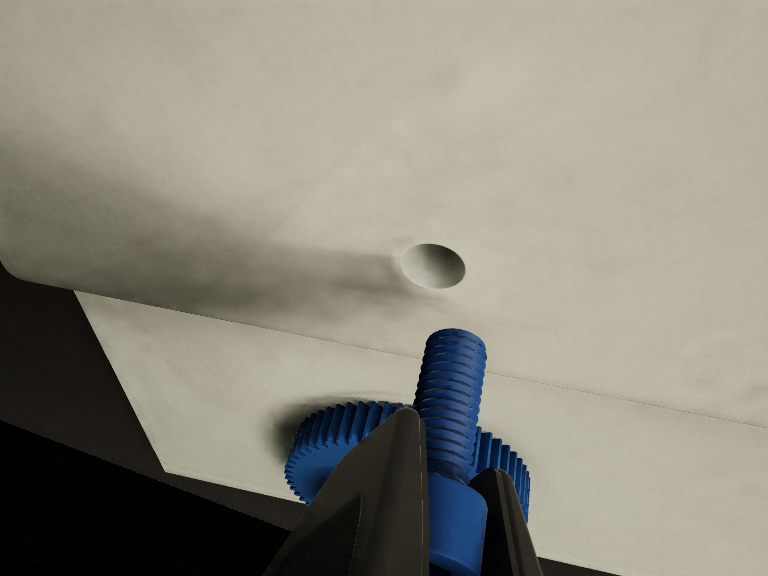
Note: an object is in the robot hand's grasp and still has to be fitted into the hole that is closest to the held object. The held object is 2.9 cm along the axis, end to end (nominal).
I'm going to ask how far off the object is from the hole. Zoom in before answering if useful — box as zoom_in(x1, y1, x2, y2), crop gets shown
zoom_in(360, 170, 740, 550)
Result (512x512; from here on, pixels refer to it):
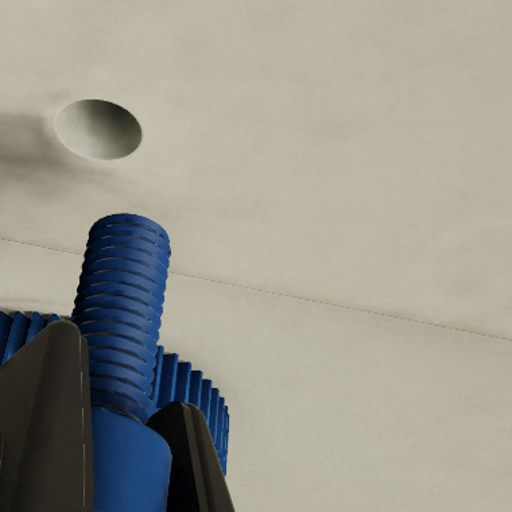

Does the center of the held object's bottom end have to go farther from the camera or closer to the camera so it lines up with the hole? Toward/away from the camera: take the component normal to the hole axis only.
closer

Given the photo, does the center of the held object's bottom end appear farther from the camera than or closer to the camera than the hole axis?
farther

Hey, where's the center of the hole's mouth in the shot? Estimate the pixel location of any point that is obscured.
(98, 131)

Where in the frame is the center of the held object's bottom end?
(130, 238)

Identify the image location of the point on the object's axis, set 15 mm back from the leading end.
(106, 378)

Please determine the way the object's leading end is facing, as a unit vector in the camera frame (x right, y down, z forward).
[0.21, -0.76, 0.62]

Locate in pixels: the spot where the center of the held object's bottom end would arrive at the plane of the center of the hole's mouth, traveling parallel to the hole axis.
(143, 157)

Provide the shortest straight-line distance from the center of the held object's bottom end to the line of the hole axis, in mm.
5.8
